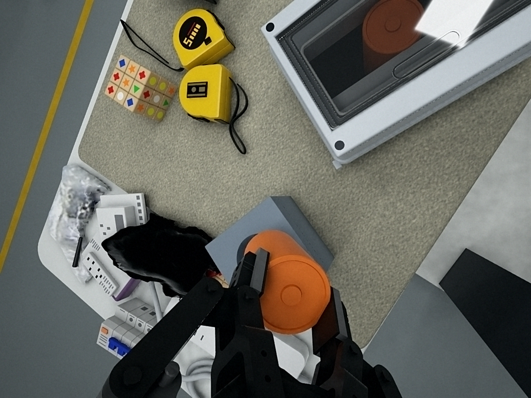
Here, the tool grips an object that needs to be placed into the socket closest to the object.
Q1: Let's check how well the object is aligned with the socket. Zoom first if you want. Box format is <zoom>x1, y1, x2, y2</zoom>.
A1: <zoom>160, 150, 360, 350</zoom>
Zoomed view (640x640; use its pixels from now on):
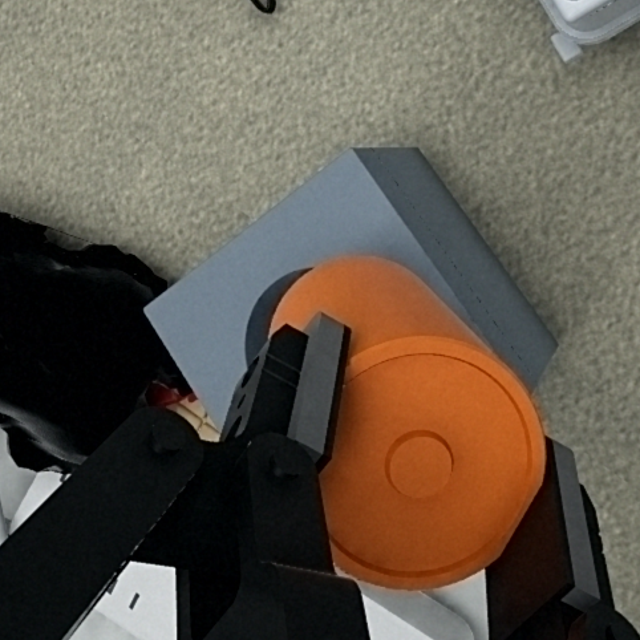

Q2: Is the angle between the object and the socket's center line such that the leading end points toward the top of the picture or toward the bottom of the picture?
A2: up

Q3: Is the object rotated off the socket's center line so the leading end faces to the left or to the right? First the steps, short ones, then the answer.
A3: Leading end at [357, 343]
50 mm back along its center line: [390, 408]
If it were straight, that would be at [286, 390]
The difference has a component of 96.6 px to the right
At about 4.36 px/mm, that's 96.6 / 4.36 = 22.2 mm
Its tail end leans asin(22.2 / 50) = 26° that way, so its leading end points to the left
=> left

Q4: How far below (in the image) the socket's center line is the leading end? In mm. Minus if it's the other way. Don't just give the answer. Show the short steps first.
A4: Leading end at [357, 343], socket at [321, 352]
Gap along the axis ≈ 32.6 mm
Pushed straight in, it lands at [391, 321]
Its miss has a component of 35.4 px toward the top of the picture
Scale that way ≈ 3.26 px/mm
Offset = 35.4 / 3.26 = 10.9 mm
=> -10.9
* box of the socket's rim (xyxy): [244, 268, 403, 436]
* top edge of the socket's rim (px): [321, 267]
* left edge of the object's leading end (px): [267, 349]
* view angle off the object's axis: 18°
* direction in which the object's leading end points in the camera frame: [-0.12, -0.08, 0.99]
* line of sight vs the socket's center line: 24°
